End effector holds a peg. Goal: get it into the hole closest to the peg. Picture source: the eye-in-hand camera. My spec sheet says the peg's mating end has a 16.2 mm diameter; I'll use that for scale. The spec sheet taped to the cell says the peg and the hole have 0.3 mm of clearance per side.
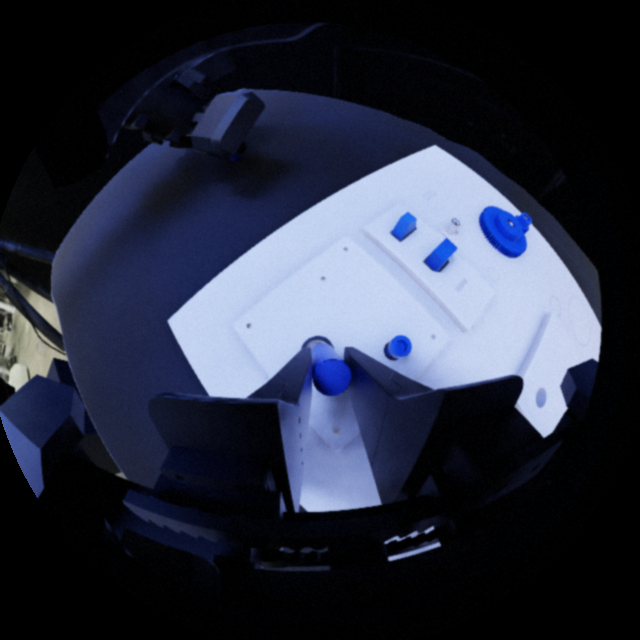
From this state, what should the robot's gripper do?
Swing the peg's top 6° left and 18° up in the image, pivoting on its bottom. Move the peg 4 mm left and 3 mm up in the image. Then slide it straight in.
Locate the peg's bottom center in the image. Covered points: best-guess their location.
[323, 356]
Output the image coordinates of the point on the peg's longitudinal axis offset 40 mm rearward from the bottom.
[329, 372]
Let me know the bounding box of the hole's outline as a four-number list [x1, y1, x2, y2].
[304, 339, 330, 366]
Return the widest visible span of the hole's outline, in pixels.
27 px
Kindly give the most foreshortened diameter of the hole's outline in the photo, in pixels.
26 px
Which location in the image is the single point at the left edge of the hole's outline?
[304, 352]
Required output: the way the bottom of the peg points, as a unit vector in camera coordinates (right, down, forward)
[-0.06, -0.02, 1.00]
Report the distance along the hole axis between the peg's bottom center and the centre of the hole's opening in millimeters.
Can't tell exactly when looking along the axis: roughly 1 to 17 mm. A side view would help.
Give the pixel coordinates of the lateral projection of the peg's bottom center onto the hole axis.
[317, 352]
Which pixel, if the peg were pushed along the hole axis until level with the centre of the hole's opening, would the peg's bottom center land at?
[323, 356]
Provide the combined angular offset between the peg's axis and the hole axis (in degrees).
19°
